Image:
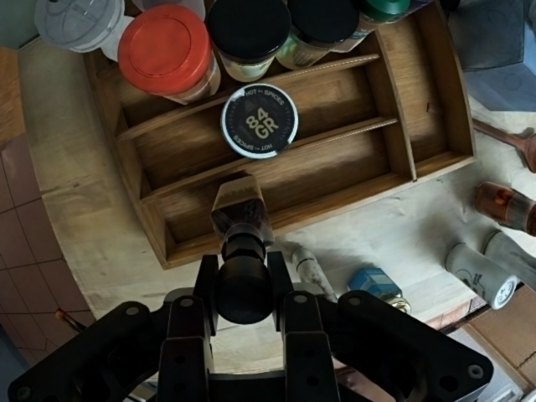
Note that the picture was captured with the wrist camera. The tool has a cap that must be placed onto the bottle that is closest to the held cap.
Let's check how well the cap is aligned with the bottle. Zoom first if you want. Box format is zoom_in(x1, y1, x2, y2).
zoom_in(190, 240, 290, 340)
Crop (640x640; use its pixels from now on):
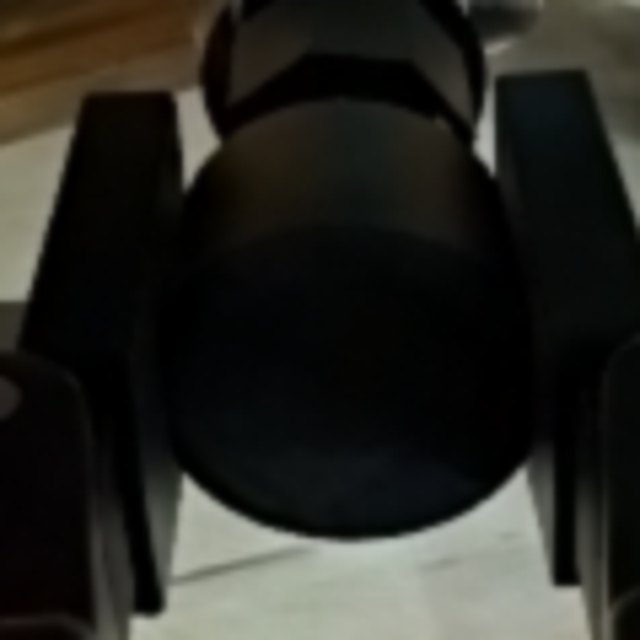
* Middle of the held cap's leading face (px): [345, 246]
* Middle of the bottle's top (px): [346, 167]
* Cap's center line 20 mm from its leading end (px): [349, 401]
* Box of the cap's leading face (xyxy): [177, 97, 514, 380]
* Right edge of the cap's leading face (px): [514, 241]
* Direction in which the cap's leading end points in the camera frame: [-0.09, -0.27, 0.96]

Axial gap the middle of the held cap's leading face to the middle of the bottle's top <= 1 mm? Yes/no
No
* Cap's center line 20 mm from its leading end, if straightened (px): [350, 400]
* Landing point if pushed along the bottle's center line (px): [343, 183]

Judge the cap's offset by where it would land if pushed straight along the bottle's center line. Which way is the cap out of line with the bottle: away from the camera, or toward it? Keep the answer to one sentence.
It is out of line away from the camera.

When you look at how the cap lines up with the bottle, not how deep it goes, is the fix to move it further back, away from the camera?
No
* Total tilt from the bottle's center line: 0°
